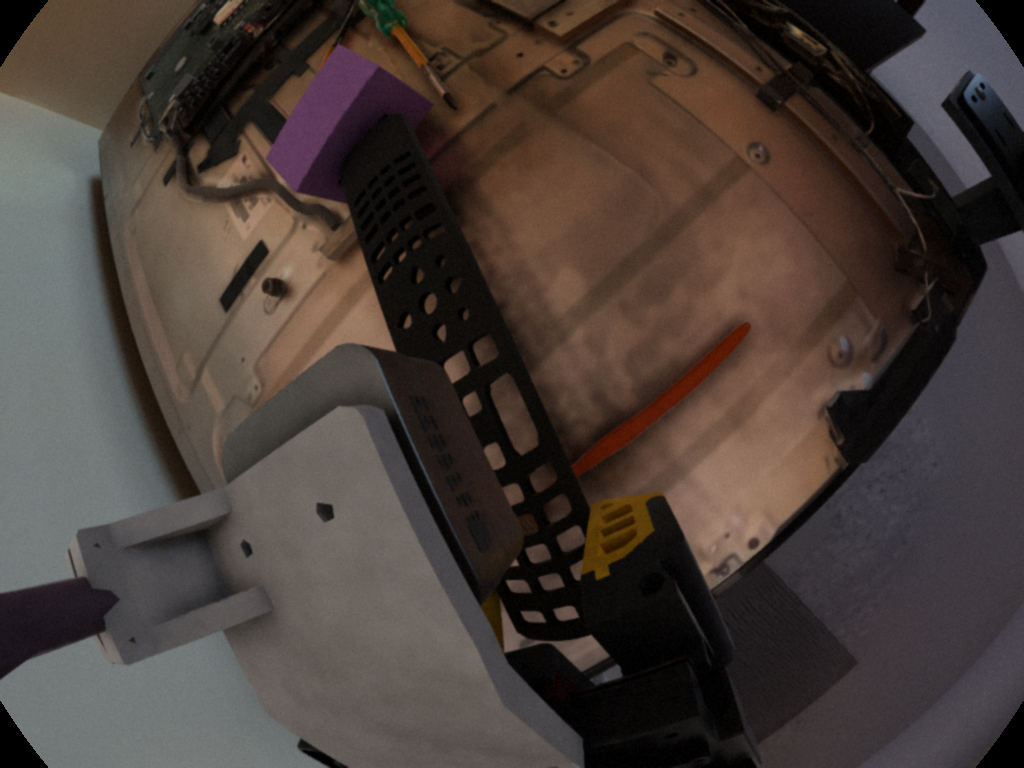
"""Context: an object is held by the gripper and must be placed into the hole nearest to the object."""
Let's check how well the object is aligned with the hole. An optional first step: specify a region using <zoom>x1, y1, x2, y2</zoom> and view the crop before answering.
<zoom>180, 0, 680, 500</zoom>
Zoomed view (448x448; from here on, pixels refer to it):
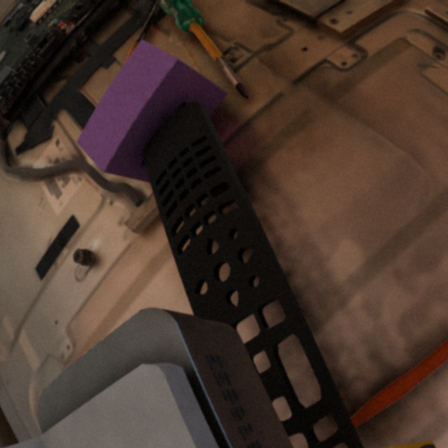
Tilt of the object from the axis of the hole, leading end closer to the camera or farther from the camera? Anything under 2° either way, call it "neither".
Farther
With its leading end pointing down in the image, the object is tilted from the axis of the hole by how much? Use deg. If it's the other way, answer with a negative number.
-18
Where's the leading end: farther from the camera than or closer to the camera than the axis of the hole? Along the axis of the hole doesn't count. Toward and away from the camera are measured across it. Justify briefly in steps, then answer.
Leading end at (168, 123), hole at (163, 135)
Gap along the axis ≈ 3.4 mm
Pushed straight in, it lands at (165, 121)
Its miss has a component of 8.0 px closer to the camera
Scale that way ≈ 1.06 px/mm
Offset = 8.0 / 1.06 = 7.5 mm
Final answer: Closer
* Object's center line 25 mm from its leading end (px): (177, 147)
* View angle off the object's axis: 40°
